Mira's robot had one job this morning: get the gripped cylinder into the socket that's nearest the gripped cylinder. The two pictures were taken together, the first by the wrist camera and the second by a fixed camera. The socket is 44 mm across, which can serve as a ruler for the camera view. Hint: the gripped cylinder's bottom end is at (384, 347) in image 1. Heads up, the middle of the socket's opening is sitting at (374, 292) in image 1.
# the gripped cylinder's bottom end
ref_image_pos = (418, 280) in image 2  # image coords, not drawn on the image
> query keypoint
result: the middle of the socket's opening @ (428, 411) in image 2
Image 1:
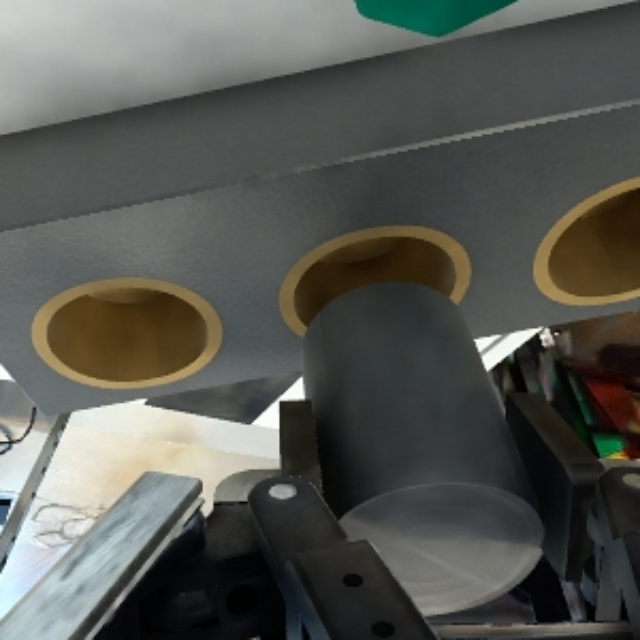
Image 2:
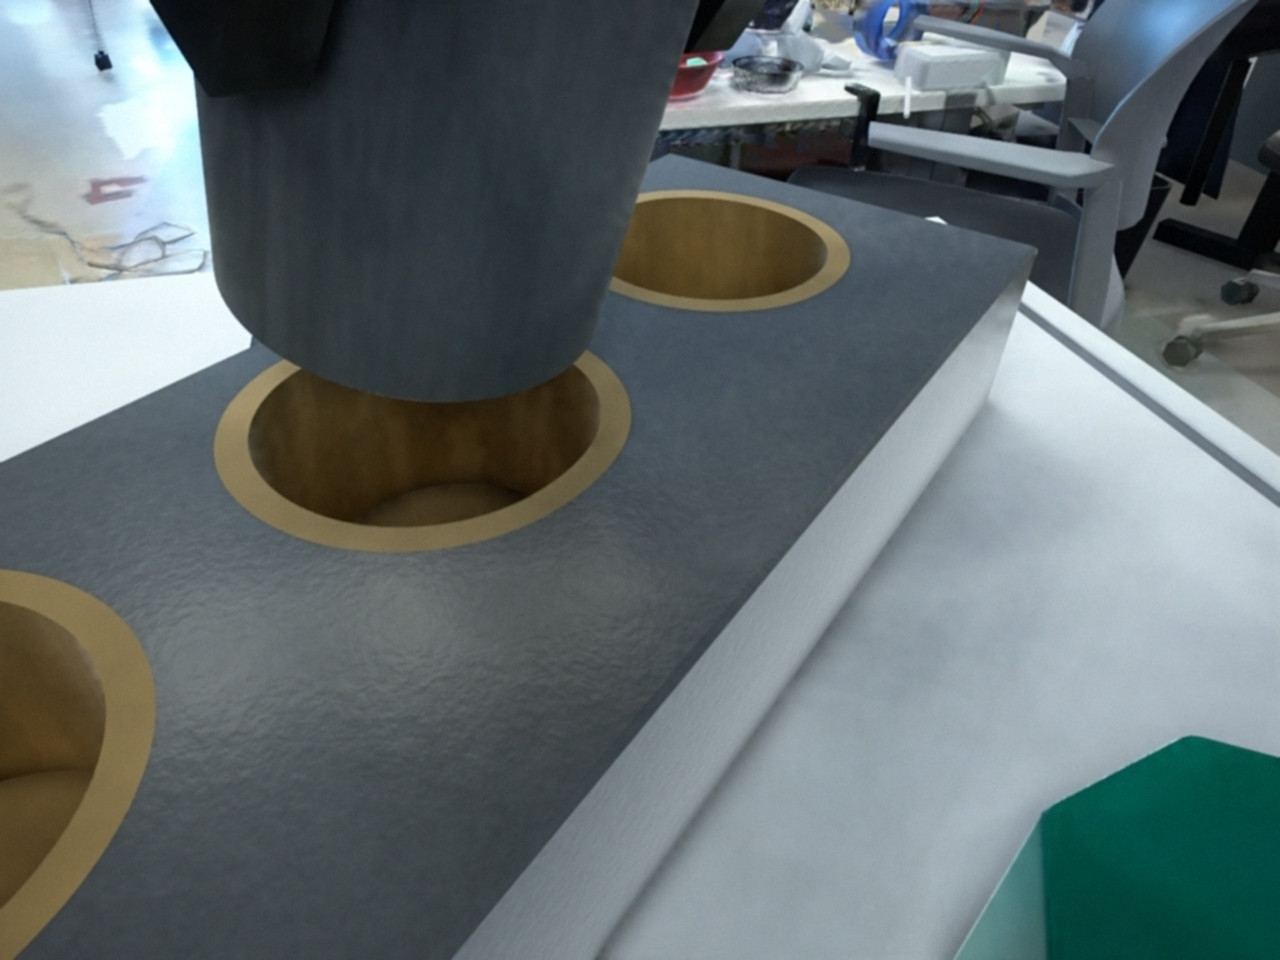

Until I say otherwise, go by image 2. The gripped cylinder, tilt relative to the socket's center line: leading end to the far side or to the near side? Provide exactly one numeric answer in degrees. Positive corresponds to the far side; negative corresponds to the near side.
11

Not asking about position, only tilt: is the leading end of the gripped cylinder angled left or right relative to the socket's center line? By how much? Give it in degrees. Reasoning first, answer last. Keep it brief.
Leading end at (418, 280)
20 mm back along its center line: (436, 115)
If it were straight, that would be at (392, 98)
The difference has a component of 40.4 px right
At about 10.15 px/mm, that's 40.4 / 10.15 = 4.0 mm
Its back end leans asin(4.0 / 20) = 12° that way, so its leading end points left
Answer: 12° left

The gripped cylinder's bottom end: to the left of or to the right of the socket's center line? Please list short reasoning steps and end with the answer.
Leading end at (418, 280), socket at (428, 411)
Gap along the axis ≈ 18.3 mm
Pushed straight in, it lands at (436, 410)
Its miss has a component of 7.6 px right
Scale that way ≈ 7.92 px/mm
Offset = 7.6 / 7.92 = 1.0 mm
Answer: Right
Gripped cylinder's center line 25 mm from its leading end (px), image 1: (400, 418)
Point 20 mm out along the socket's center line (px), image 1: (389, 354)
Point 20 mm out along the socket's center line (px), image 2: (407, 267)
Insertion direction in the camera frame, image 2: [-0.03, 0.78, 0.62]
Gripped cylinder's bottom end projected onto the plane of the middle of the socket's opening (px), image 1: (371, 292)

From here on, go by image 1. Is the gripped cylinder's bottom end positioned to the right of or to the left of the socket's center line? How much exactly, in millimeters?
0.7 mm left

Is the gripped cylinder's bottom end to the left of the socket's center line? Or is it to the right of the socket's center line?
Left
